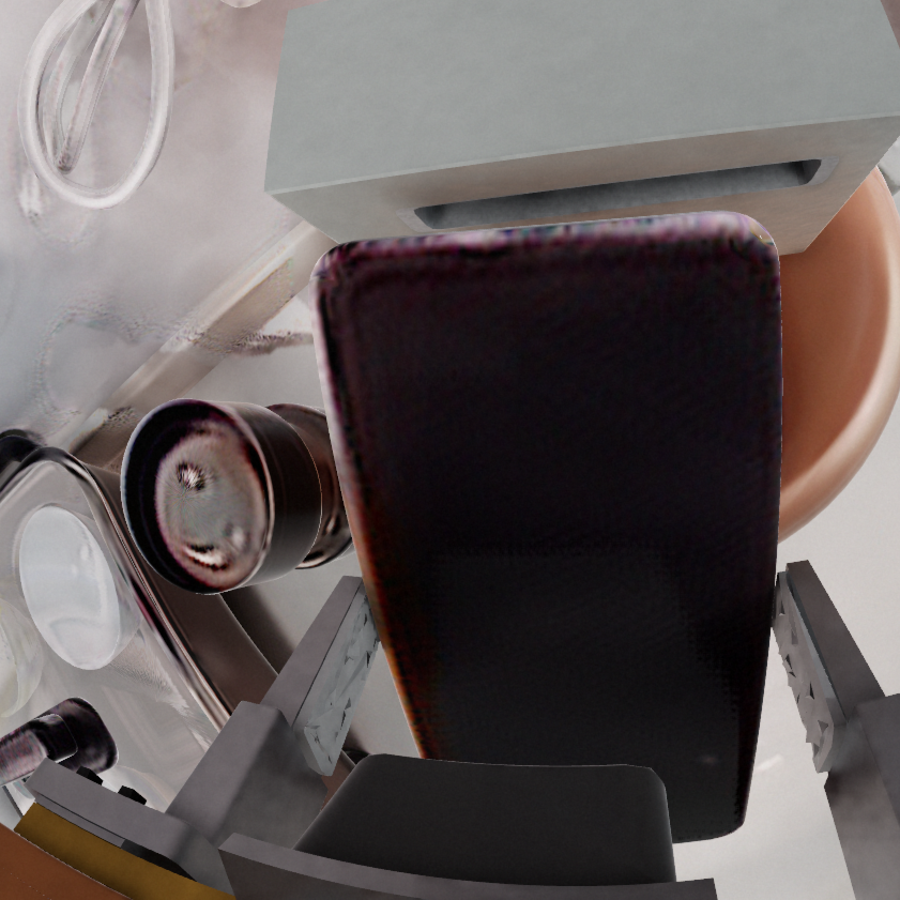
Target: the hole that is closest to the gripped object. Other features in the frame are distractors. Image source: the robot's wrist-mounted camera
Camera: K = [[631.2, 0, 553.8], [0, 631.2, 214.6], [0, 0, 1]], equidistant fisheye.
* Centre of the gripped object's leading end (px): (531, 225)
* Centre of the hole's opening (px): (619, 195)
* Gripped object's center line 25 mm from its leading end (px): (546, 377)
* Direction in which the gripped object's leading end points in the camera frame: [-0.09, -0.99, -0.05]
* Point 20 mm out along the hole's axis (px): (631, 293)
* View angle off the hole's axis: 69 degrees
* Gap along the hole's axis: 12.3 mm
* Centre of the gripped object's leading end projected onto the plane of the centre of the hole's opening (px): (526, 154)
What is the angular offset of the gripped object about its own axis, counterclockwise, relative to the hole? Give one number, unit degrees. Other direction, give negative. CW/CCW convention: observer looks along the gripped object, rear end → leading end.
-3
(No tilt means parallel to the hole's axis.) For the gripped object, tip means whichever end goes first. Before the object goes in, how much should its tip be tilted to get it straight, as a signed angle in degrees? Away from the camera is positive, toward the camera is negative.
+23°
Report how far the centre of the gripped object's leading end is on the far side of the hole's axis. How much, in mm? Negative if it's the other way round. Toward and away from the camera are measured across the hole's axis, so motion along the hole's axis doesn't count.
-23.2
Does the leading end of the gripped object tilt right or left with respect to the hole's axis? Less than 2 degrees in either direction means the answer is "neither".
neither
